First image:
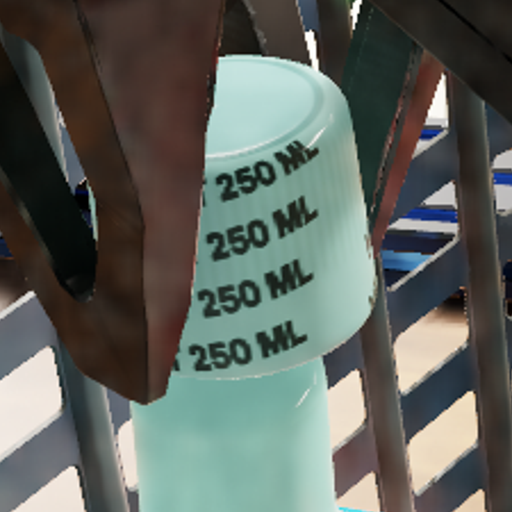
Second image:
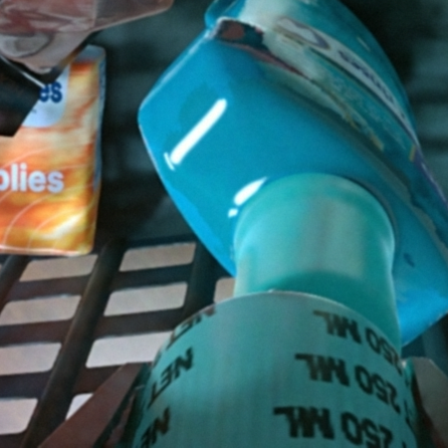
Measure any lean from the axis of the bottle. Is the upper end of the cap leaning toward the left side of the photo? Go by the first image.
Yes
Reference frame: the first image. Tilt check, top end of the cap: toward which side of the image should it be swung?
Right
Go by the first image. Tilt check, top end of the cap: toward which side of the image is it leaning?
Left
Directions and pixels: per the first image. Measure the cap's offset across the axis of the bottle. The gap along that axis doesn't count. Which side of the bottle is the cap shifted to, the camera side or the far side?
The far side, 4.1 mm.
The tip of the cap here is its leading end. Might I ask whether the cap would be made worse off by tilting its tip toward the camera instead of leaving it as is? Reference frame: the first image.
Yes
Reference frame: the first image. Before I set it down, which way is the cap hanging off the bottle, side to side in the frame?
Right
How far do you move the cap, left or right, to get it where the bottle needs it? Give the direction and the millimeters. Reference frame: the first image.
2.6 mm left
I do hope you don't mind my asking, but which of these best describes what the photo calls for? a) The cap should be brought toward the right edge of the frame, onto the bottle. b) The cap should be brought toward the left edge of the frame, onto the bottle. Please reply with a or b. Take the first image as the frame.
b
